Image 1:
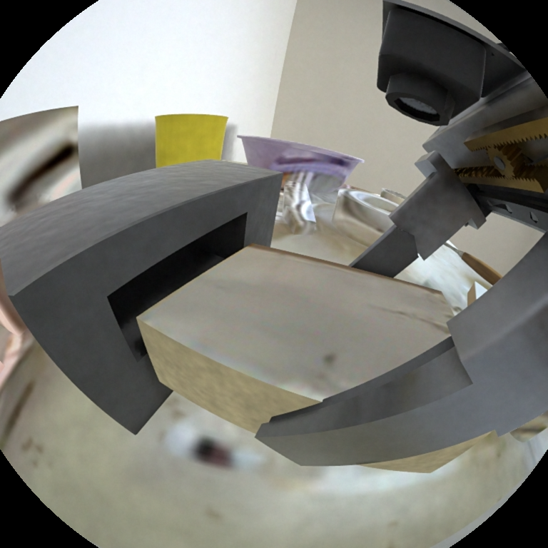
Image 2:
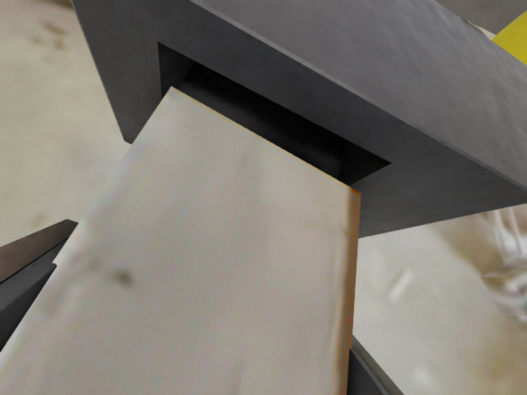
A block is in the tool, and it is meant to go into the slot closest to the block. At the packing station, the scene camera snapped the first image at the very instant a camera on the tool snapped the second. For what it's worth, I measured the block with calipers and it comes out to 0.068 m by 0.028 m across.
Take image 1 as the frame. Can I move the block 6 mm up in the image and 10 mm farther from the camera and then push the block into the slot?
No. That move goes the wrong way. Tilt the block's rear end 5 deg down in the image and 4 deg farther from the camera, pivoting on its leading end. Turn it 6 deg counterclockwise, as seen from its rear end. Shift the block 6 mm up in the image and 10 mm closer to the camera. Then push it straight in.

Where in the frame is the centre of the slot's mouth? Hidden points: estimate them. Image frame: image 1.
(196, 275)

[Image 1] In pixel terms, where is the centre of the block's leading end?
(211, 301)

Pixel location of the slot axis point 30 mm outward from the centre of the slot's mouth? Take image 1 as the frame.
(271, 309)

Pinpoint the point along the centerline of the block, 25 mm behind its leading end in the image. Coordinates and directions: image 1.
(269, 321)

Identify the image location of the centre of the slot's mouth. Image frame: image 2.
(268, 136)

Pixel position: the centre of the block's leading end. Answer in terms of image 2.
(258, 167)

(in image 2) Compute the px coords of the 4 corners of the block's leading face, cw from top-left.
(171, 86), (361, 193), (311, 216), (160, 141)

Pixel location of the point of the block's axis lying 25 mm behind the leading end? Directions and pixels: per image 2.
(238, 231)

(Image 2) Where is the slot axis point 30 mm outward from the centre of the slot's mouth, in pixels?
(235, 223)

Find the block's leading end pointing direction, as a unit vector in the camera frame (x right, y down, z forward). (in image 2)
[0.24, -0.84, 0.49]

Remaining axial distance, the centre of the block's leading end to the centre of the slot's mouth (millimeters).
5 mm

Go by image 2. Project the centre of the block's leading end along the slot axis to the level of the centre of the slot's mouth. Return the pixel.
(262, 156)

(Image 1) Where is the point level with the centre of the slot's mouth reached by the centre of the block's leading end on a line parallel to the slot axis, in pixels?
(202, 296)

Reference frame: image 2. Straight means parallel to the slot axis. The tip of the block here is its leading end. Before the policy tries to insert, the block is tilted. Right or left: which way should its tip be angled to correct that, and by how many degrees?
Right, 2 degrees

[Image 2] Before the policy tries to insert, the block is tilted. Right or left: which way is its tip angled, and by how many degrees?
Left, 2 degrees
